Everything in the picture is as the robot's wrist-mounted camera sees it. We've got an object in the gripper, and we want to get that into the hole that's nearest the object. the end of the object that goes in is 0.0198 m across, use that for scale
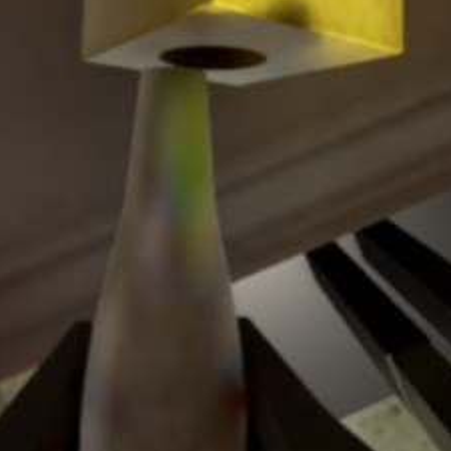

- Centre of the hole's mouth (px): (212, 59)
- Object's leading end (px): (173, 70)
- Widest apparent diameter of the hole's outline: 109 px
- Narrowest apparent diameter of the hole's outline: 25 px
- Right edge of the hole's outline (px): (267, 60)
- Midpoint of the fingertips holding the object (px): (162, 342)
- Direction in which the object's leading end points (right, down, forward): [0.03, -1.00, 0.03]
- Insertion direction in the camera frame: [0.03, -0.99, 0.12]
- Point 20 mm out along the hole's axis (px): (209, 164)
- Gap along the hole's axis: 0.33 cm
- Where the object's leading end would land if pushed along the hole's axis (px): (174, 52)
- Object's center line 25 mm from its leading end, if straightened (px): (168, 209)
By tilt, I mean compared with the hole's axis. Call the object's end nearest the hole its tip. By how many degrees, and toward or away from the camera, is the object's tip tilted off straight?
5.3 degrees, toward the camera.
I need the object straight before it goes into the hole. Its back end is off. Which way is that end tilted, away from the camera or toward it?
Away from the camera.
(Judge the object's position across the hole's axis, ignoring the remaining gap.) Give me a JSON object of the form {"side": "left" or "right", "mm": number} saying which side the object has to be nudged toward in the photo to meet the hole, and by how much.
{"side": "right", "mm": 7.2}
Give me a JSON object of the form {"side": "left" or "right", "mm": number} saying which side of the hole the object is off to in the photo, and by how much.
{"side": "left", "mm": 7.2}
